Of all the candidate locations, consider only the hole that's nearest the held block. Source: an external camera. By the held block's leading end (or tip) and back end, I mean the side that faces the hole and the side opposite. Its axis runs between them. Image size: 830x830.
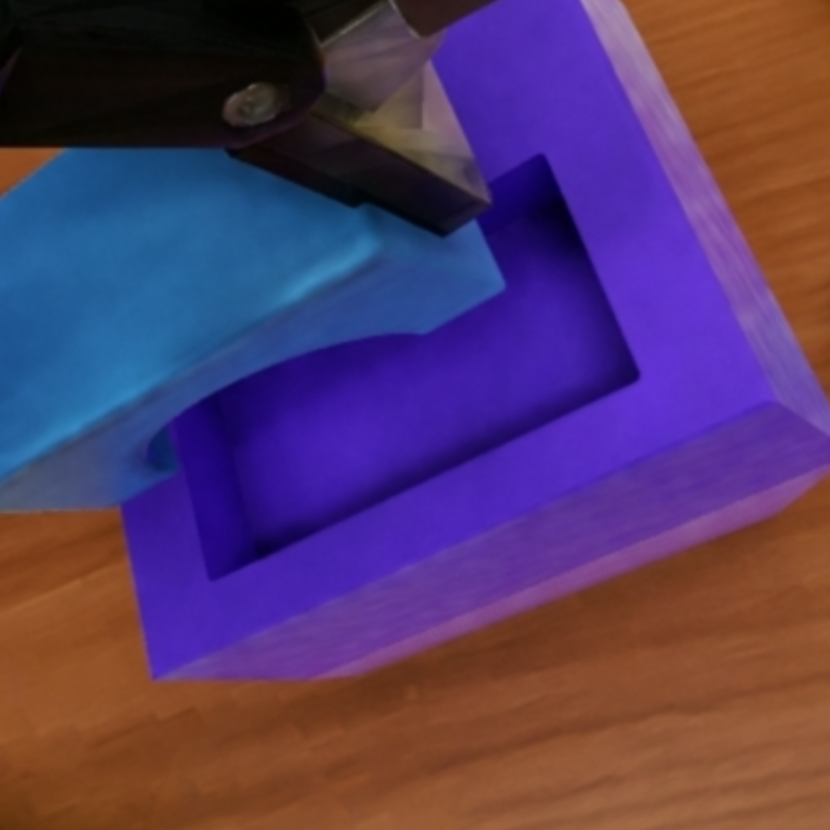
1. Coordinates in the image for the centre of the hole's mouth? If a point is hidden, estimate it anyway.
(370,375)
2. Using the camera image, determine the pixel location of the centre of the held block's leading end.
(254,302)
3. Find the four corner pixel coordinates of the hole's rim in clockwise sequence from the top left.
(163,373), (543,150), (642,378), (209,584)
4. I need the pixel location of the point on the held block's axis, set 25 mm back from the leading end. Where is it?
(122,273)
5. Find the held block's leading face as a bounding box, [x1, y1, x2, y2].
[52, 74, 510, 511]
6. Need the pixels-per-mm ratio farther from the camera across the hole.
6.7
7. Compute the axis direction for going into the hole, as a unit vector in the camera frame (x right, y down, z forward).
[0.57, 0.28, 0.77]
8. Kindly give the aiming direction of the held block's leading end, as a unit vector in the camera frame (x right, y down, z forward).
[0.52, 0.16, 0.84]
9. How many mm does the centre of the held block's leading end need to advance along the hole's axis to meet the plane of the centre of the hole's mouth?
11 mm
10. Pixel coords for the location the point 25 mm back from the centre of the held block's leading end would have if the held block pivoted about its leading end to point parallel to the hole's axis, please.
(112,245)
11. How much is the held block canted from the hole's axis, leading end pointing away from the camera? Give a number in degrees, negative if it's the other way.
6
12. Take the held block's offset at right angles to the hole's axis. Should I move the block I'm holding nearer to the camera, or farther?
I should move it nearer.
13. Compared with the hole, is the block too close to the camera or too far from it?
Too far
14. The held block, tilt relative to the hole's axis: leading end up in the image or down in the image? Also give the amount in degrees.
up, 6°
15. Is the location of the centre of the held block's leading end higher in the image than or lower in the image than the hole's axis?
higher
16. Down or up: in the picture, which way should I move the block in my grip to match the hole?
down
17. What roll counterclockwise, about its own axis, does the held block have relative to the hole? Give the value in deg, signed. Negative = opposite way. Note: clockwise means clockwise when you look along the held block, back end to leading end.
1
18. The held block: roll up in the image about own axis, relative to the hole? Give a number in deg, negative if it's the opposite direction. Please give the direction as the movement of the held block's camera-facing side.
1
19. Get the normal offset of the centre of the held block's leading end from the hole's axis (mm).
13 mm
